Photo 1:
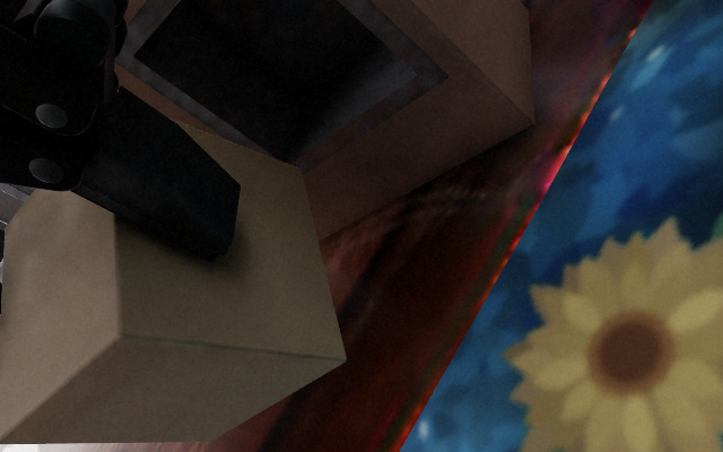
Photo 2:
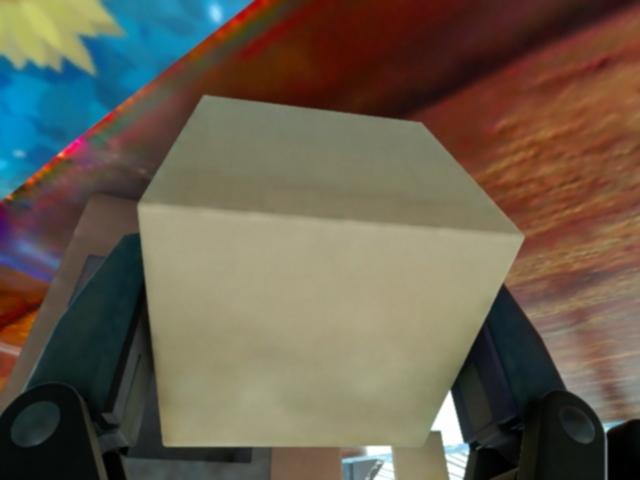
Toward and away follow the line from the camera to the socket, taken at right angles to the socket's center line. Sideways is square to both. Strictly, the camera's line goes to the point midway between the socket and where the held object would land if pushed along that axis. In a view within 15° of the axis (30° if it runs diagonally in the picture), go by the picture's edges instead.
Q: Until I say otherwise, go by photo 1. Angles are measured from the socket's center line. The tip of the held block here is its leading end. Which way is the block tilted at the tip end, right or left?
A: Left

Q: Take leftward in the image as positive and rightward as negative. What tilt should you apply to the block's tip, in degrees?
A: -22°

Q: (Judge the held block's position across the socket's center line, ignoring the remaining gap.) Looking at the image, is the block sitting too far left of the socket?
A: Yes

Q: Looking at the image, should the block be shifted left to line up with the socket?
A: No

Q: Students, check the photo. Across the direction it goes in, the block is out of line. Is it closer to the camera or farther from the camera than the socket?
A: Farther

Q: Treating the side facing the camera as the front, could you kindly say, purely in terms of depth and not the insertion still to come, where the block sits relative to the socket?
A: Behind it
